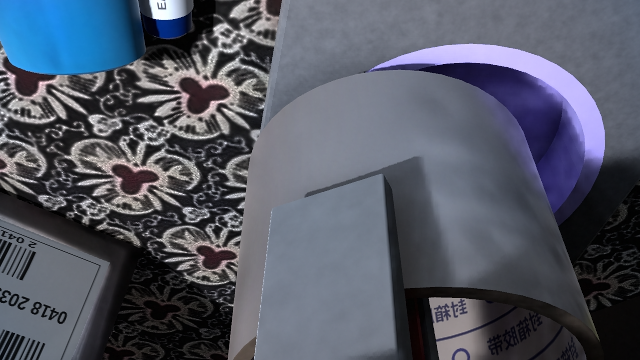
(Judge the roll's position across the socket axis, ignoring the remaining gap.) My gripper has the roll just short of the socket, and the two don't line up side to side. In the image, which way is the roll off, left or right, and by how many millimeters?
Left, 17.3 mm
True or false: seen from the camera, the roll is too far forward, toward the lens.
True
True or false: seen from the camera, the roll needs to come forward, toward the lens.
False
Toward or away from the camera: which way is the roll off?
Toward the camera
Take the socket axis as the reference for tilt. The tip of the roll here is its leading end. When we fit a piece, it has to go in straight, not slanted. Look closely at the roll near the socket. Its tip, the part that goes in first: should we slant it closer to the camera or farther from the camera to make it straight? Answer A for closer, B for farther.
B
